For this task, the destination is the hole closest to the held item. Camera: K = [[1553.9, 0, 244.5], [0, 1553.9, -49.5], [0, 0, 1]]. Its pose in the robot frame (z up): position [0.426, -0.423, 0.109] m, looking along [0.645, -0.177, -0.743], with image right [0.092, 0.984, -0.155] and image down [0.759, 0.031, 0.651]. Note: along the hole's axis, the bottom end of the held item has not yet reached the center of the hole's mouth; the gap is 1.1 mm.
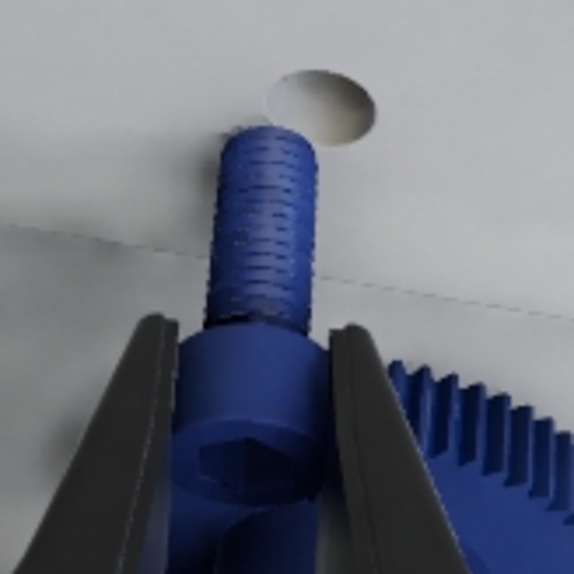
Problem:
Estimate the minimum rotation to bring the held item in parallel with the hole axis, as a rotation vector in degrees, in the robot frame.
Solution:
[5, -3, 0]
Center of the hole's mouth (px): (320, 110)
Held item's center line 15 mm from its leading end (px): (258, 309)
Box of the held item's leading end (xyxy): [220, 125, 319, 187]
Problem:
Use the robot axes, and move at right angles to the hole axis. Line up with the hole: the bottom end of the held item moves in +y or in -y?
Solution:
+y
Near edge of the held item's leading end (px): (275, 125)
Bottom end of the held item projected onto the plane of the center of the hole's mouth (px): (271, 147)
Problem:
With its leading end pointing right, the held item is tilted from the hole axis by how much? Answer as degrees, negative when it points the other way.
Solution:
-5
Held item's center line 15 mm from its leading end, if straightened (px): (242, 302)
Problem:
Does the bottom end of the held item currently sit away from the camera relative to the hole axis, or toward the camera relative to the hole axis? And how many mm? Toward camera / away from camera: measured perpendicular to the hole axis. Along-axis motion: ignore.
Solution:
5.6 mm away
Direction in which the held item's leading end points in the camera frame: [0.07, -0.69, 0.72]
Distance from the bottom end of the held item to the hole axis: 6.6 mm
